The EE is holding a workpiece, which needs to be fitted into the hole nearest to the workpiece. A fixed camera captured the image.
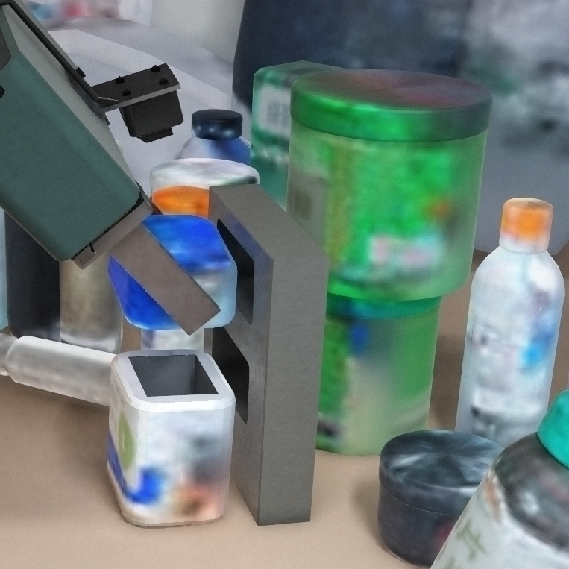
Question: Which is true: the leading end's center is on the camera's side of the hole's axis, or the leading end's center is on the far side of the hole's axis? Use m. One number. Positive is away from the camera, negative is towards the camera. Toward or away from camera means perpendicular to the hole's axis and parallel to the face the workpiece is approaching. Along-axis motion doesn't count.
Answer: 0.0033
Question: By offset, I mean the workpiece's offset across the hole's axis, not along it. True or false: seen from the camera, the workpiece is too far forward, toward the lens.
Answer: False
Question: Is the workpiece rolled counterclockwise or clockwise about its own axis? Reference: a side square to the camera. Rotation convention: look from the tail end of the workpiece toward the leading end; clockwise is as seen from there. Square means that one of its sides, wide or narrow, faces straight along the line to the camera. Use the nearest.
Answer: clockwise
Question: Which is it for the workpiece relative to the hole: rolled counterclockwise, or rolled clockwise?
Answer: clockwise
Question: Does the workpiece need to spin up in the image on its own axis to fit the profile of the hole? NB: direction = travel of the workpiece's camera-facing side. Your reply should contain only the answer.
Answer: yes
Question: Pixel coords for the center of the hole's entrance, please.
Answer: (233, 270)
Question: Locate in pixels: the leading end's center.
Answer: (224, 267)
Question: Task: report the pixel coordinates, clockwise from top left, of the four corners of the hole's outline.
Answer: (217, 216), (255, 262), (252, 328), (214, 276)
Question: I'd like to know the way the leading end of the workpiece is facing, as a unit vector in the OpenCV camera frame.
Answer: [0.97, -0.08, 0.21]
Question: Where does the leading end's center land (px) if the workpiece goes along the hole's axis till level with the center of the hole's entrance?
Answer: (231, 267)
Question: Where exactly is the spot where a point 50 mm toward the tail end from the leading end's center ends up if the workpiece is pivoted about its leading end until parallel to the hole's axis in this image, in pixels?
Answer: (117, 273)
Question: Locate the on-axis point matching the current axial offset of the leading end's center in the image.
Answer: (226, 270)
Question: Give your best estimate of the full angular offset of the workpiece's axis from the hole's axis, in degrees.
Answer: 1°
